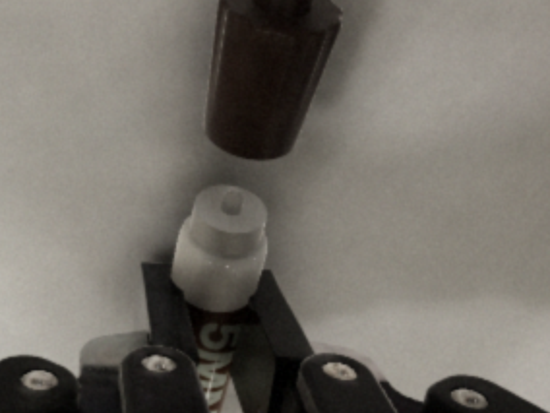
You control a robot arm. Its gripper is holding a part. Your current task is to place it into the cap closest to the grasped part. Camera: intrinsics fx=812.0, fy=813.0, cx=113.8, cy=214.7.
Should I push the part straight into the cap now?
Yes. It's lined up and straight, so slide it straight in.
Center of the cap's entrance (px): (249, 133)
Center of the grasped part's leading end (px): (234, 191)
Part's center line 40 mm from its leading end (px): (199, 338)
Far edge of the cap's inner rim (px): (254, 111)
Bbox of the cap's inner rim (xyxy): [206, 109, 291, 158]
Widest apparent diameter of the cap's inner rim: 86 px
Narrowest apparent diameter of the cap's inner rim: 46 px
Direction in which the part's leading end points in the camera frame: [0.09, -0.75, -0.65]
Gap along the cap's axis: 13 mm
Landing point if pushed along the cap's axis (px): (249, 132)
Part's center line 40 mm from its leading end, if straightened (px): (198, 340)
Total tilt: 1°
